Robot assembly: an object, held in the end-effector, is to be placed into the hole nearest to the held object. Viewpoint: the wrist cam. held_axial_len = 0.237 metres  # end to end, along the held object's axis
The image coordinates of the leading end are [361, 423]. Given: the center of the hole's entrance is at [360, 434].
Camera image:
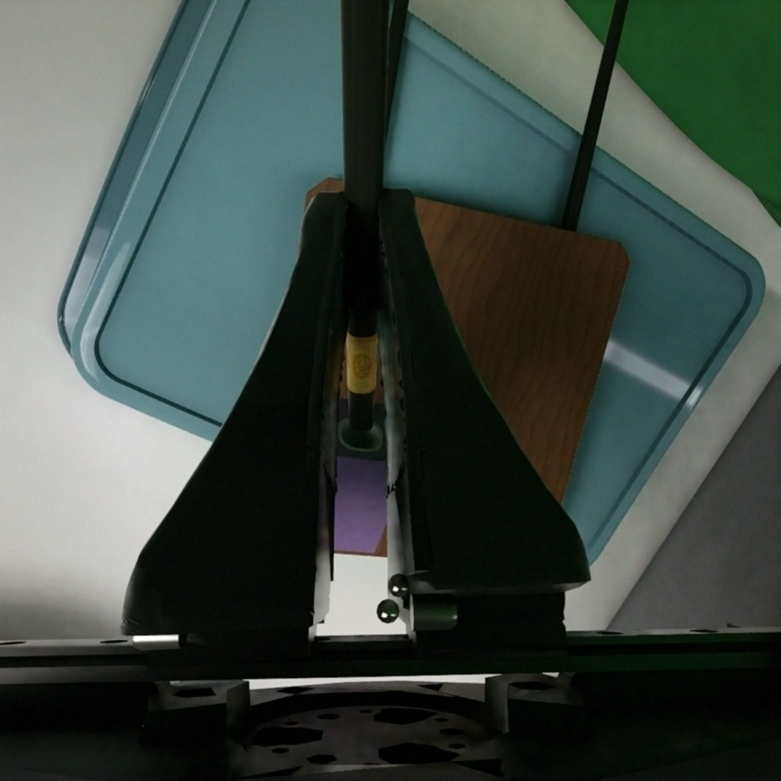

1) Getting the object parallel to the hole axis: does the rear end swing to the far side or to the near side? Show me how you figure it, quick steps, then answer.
If it were straight, the object would be seen about 47° from end-on
It's seen about 35° from end-on
Its rear end leans 47 - 35 = 12° to the near side, so its leading end points to the far side
=> Far side

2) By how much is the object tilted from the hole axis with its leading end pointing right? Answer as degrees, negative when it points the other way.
9

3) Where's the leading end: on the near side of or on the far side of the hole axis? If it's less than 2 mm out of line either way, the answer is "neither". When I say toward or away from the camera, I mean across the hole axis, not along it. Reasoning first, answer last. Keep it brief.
Leading end at [361, 423], hole at [360, 434]
Gap along the axis ≈ 2.7 mm
Pushed straight in, it lands at [359, 429]
Its miss has a component of 3.7 px to the far side
Scale that way ≈ 2.54 px/mm
Offset = 3.7 / 2.54 = 1.5 mm
=> neither

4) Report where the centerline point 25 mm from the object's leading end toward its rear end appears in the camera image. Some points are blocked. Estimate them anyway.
[361, 362]

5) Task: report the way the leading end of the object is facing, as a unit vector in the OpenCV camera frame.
[-0.05, 0.63, 0.78]

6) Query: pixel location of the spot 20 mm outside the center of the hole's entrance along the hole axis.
[377, 379]

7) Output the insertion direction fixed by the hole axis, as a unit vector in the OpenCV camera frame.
[-0.24, 0.74, 0.63]

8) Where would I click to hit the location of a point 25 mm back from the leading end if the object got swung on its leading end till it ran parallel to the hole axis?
[382, 351]
